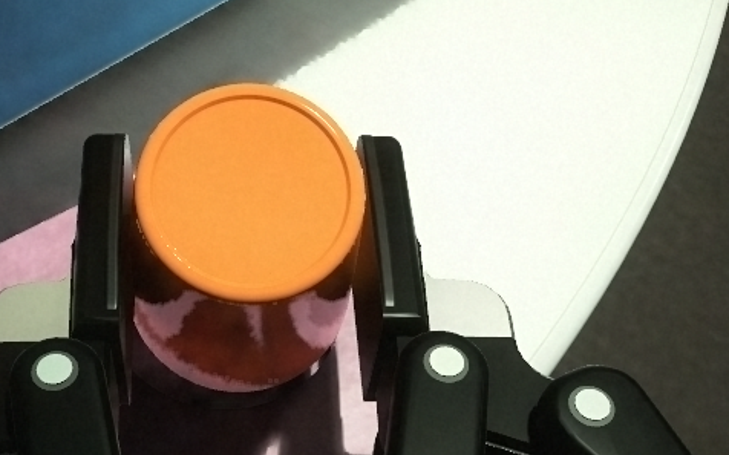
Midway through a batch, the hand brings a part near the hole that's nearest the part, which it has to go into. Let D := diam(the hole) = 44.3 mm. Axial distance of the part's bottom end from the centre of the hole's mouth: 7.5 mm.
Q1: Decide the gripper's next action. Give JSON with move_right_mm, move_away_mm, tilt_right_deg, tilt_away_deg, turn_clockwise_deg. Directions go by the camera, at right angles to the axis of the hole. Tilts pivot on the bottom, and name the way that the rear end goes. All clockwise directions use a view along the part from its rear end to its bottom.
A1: {"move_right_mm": -2.3, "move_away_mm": 0.1, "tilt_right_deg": 0, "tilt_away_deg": 16, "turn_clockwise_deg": 0}
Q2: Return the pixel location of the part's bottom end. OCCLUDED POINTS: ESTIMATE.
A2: (238, 281)
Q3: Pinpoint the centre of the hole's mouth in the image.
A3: (224, 299)
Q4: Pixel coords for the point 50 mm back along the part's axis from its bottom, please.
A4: (249, 196)
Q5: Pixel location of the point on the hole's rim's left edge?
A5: (106, 287)
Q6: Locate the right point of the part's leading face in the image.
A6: (349, 292)
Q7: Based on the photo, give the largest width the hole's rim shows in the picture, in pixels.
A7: 236 px
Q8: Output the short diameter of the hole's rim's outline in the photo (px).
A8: 207 px
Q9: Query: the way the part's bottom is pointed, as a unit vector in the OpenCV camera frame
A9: [-0.07, 0.22, 0.97]
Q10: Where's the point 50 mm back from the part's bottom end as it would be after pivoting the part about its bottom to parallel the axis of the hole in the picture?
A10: (258, 105)
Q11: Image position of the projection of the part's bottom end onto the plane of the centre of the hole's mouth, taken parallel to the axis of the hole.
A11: (236, 301)
